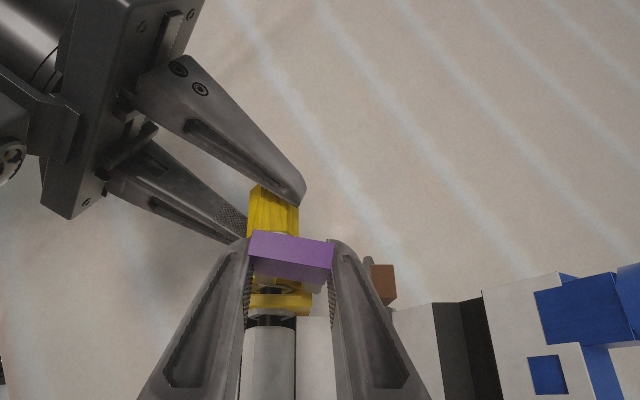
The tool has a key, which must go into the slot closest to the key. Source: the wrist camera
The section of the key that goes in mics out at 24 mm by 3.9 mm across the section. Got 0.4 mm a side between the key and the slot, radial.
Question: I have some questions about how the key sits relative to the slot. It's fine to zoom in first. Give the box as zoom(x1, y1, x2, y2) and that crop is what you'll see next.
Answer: zoom(170, 170, 360, 360)
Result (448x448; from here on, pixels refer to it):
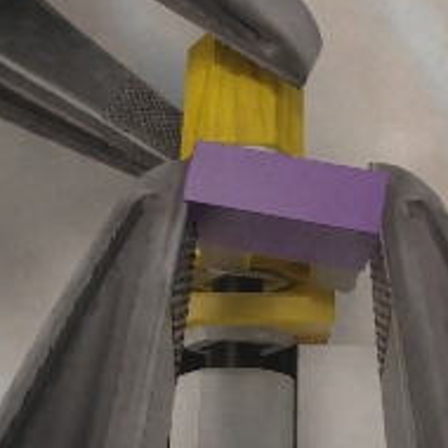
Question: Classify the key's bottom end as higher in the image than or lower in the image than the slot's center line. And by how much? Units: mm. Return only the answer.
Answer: Higher, 0.3 mm
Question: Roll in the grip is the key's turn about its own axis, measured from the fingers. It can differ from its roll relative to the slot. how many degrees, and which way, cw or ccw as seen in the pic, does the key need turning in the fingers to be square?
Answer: 9° ccw
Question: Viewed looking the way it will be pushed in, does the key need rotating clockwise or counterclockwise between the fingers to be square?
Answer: counterclockwise
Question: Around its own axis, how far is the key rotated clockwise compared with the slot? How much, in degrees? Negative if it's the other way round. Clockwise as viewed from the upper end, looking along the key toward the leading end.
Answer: 10
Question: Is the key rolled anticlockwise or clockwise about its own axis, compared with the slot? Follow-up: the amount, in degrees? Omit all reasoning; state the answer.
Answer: Clockwise, 10°
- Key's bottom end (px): [279, 273]
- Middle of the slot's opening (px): [235, 275]
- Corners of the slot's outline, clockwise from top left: [159, 255], [313, 256], [312, 295], [156, 294]
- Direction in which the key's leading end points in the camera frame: [-0.09, 0.44, 0.89]
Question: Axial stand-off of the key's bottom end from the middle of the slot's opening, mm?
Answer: Hard to tell from nearly end-on: probably 0 to 9 mm. A side view would settle it.
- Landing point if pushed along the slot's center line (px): [279, 274]
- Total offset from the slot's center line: 6.9 mm
